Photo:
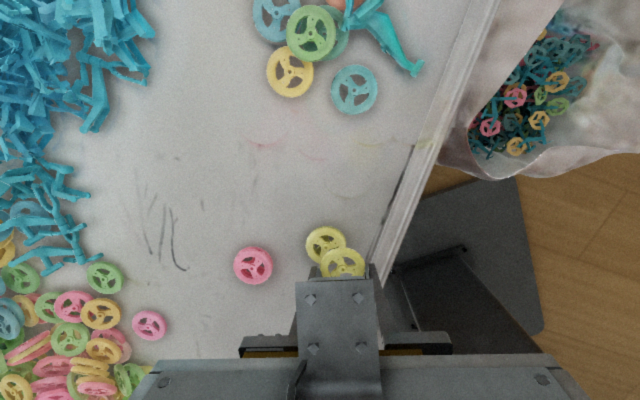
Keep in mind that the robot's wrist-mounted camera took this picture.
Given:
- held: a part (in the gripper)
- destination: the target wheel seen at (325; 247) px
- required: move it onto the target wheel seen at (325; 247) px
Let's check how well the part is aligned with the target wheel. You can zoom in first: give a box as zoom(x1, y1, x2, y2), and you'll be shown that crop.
zoom(280, 170, 410, 300)
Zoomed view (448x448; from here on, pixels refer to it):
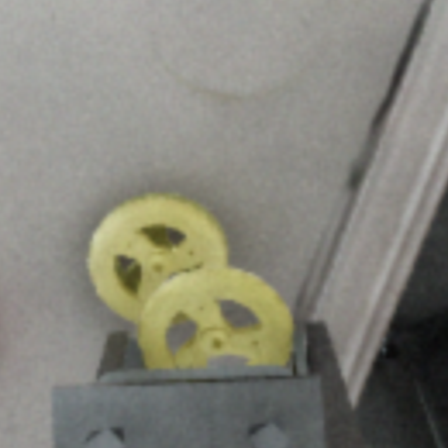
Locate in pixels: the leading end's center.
(214, 328)
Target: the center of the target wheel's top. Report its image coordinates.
(157, 268)
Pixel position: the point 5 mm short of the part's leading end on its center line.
(215, 344)
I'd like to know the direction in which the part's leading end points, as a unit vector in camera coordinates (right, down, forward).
[0.03, -0.39, 0.92]
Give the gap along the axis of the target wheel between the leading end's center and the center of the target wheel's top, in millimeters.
20.7 mm
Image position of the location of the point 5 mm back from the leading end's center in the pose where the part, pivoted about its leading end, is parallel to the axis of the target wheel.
(215, 342)
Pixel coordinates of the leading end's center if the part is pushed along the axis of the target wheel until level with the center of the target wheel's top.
(211, 278)
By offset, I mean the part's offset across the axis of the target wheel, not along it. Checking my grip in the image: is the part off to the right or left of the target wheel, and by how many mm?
Right, 11.8 mm
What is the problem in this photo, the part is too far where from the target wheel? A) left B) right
B
